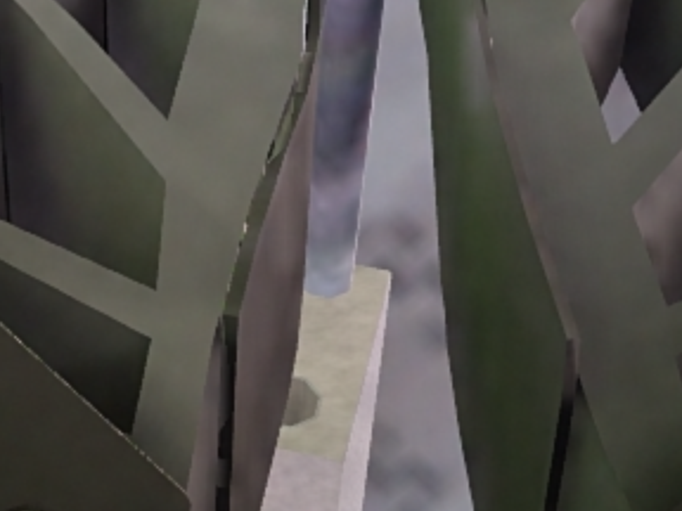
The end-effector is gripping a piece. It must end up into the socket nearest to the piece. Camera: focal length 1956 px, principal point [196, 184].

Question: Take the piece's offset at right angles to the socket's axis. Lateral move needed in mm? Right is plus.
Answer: -2.6 mm

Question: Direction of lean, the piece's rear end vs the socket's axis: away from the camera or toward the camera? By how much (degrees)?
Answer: away, 3 degrees

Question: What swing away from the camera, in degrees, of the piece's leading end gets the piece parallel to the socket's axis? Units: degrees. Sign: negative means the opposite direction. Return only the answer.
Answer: +3

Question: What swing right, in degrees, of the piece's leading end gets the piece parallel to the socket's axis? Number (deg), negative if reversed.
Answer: +1

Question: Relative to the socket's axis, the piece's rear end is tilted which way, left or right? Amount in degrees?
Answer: right, 1 degree

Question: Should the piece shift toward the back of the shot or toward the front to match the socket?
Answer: Toward the back

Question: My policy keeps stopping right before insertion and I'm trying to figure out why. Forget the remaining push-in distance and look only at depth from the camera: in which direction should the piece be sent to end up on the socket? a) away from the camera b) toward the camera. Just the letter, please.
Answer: a

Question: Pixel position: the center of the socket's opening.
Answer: [284, 400]

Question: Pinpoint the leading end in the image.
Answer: [324, 279]

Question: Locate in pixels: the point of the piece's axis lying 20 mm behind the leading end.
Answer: [346, 82]

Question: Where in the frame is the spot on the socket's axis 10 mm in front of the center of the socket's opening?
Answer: [291, 322]

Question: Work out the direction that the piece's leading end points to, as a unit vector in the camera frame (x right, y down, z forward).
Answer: [-0.04, 0.79, 0.61]

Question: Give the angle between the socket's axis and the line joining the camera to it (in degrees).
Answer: 43 degrees

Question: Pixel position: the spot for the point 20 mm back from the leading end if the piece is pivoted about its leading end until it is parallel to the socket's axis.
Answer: [342, 90]

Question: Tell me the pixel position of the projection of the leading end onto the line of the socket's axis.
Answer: [296, 255]

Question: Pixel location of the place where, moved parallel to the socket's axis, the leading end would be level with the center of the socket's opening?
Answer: [311, 425]
